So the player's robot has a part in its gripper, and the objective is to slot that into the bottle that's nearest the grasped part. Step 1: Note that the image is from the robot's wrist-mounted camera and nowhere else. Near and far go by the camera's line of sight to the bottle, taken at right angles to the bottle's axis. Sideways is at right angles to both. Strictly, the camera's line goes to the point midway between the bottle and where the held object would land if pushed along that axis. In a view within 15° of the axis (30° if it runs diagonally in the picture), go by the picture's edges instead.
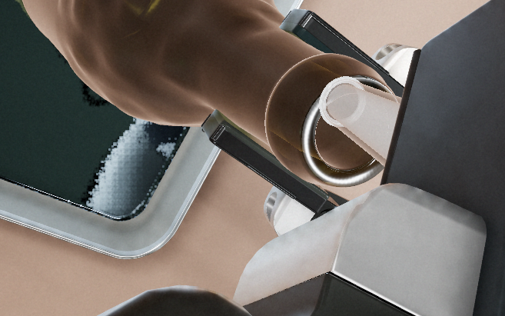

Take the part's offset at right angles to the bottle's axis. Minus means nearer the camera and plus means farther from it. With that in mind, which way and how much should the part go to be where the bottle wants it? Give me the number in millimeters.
+8.8 mm
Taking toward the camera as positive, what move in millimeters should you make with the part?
-8.8 mm
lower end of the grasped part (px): (341, 100)
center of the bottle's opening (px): (353, 132)
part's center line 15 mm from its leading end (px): (372, 118)
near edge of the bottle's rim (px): (322, 114)
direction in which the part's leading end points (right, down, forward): [-0.50, -0.23, 0.83]
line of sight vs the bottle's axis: 33°
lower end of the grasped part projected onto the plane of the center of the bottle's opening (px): (337, 98)
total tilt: 1°
